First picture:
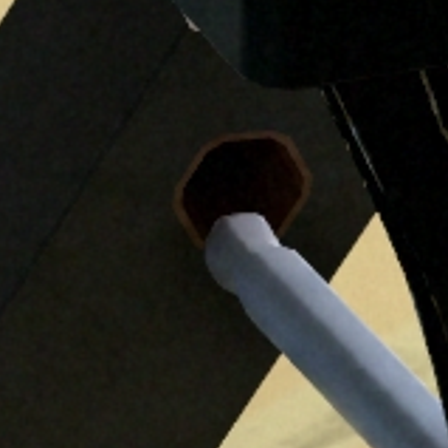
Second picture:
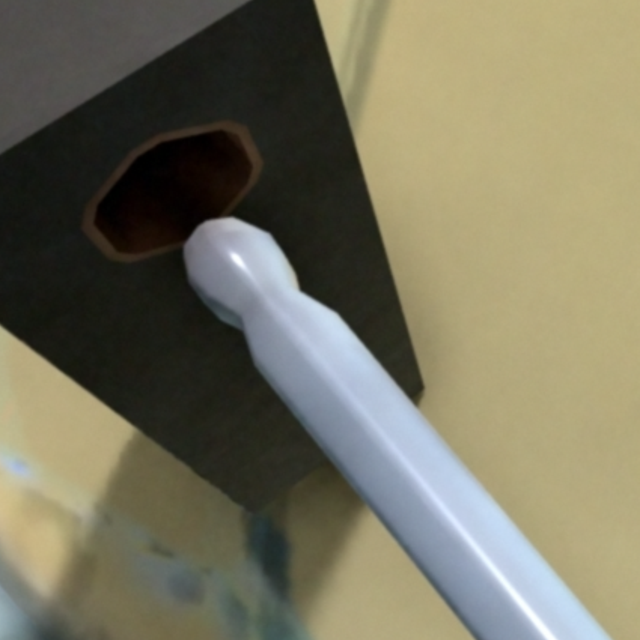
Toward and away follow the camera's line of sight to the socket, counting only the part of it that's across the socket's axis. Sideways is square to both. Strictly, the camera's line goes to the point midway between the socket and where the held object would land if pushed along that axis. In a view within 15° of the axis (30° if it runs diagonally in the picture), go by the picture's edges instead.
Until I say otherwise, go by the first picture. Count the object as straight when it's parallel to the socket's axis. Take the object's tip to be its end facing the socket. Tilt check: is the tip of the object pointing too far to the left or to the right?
left
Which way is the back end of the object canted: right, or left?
It's canted right.
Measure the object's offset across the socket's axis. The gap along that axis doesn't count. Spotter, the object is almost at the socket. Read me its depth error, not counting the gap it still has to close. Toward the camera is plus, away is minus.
-2.2 mm
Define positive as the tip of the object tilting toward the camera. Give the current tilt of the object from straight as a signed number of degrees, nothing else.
-7
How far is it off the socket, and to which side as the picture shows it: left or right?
3.0 mm to the left
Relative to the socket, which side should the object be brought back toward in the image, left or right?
Right
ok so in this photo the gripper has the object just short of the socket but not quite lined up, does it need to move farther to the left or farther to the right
farther to the right
